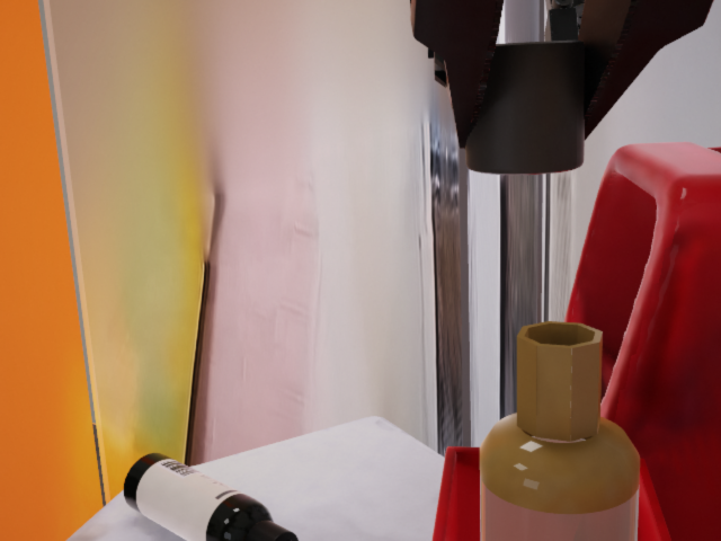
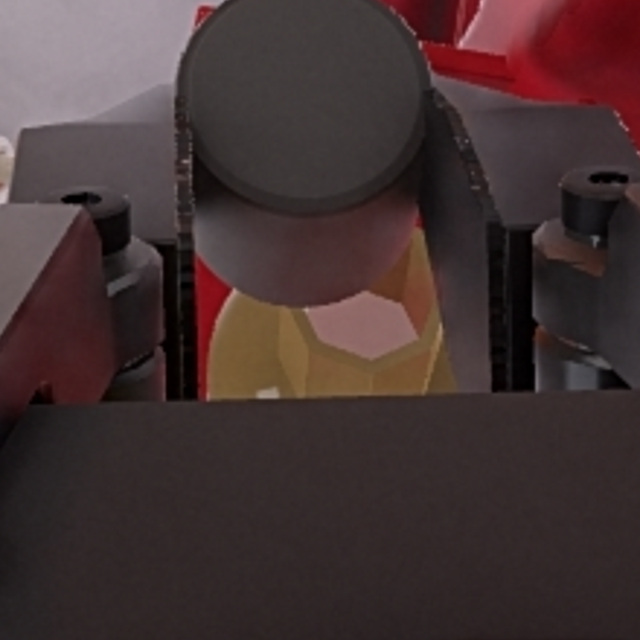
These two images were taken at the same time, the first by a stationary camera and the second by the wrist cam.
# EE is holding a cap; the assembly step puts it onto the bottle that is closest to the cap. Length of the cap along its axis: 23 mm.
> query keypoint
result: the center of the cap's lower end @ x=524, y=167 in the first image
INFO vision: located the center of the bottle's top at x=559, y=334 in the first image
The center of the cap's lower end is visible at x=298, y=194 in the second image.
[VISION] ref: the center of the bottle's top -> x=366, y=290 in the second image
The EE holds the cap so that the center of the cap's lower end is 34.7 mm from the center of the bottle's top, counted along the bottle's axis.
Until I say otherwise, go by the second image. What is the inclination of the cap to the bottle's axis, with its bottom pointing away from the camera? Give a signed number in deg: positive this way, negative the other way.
0
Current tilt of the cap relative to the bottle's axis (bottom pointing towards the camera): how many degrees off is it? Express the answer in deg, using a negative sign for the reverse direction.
0
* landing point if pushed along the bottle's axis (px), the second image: x=289, y=323
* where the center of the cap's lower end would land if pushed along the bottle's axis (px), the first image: x=523, y=341
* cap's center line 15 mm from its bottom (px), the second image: x=302, y=127
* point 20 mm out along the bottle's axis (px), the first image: x=560, y=238
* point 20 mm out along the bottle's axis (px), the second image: x=376, y=218
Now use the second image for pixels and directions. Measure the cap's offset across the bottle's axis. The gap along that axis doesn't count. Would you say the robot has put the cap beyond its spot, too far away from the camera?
No
